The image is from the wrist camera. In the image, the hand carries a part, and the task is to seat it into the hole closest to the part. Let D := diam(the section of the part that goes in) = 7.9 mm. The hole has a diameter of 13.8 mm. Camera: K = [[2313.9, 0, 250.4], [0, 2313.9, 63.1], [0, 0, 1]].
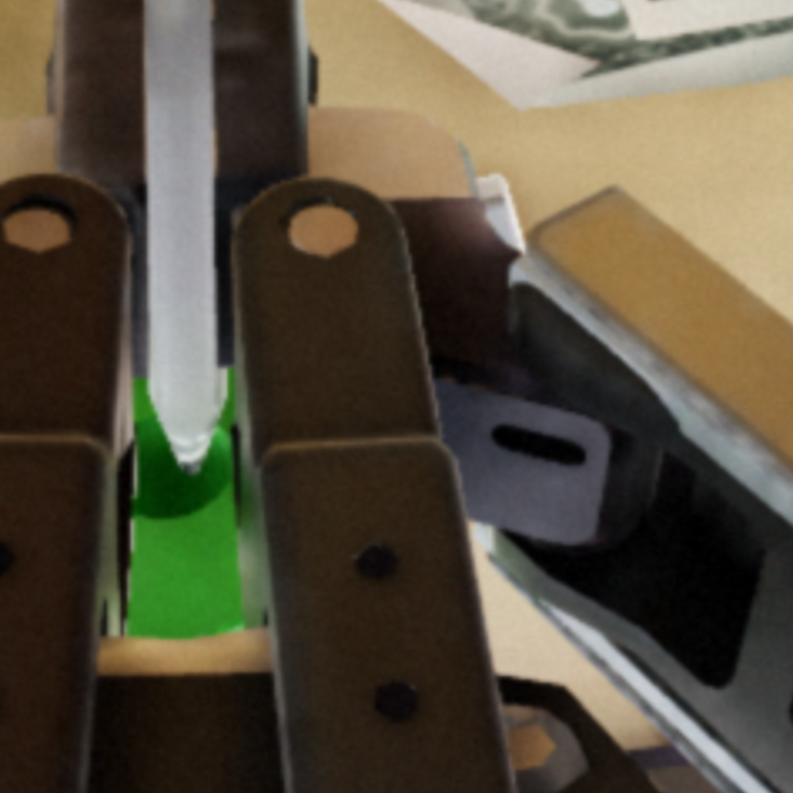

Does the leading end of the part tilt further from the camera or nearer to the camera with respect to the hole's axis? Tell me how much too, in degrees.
3° nearer

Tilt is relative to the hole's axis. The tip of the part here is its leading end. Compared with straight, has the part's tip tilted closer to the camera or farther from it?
Closer to the camera.

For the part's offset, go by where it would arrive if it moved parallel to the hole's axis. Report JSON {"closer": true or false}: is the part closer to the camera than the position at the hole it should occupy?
{"closer": true}

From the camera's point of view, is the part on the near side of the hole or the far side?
The near side.

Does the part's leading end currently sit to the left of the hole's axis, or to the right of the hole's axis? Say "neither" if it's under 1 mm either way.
right

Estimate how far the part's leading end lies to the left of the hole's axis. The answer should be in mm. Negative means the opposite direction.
-2.0

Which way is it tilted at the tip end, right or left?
left
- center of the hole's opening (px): [170, 464]
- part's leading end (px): [191, 466]
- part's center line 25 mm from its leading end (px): [184, 301]
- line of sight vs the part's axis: 39°
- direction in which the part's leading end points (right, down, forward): [0.01, 0.75, 0.66]
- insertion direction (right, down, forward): [0.13, 0.70, 0.71]
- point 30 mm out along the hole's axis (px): [122, 286]
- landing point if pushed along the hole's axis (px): [195, 481]
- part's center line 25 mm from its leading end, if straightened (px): [152, 318]
